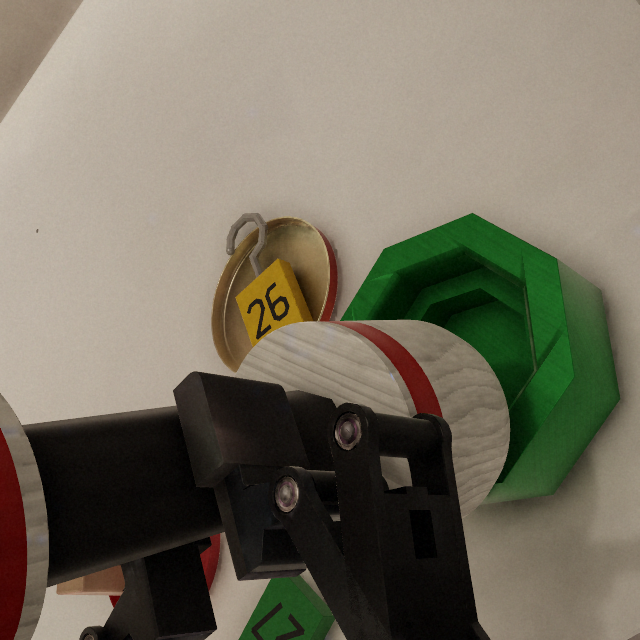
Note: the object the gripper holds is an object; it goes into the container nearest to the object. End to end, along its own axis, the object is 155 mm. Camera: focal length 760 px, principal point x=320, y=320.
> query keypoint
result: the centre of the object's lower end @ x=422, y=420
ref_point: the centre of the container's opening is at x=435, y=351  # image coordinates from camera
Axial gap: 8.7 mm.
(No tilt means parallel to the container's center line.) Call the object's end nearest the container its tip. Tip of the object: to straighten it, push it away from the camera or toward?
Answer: Toward
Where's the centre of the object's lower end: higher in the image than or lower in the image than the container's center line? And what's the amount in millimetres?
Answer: Lower, 18.5 mm
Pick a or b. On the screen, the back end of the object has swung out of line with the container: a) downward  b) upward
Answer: a
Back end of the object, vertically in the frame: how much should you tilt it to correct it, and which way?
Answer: 14°, up
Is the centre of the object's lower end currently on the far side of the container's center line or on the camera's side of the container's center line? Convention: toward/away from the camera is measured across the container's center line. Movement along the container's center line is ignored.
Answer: Camera's side
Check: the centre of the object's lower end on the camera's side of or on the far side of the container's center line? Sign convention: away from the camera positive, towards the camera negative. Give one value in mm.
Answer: -10.0
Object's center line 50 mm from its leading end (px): x=296, y=448
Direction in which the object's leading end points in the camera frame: [0.63, -0.01, 0.78]
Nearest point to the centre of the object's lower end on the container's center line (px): x=417, y=344
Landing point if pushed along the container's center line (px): x=441, y=426
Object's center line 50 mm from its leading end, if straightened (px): x=288, y=380
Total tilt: 17 degrees
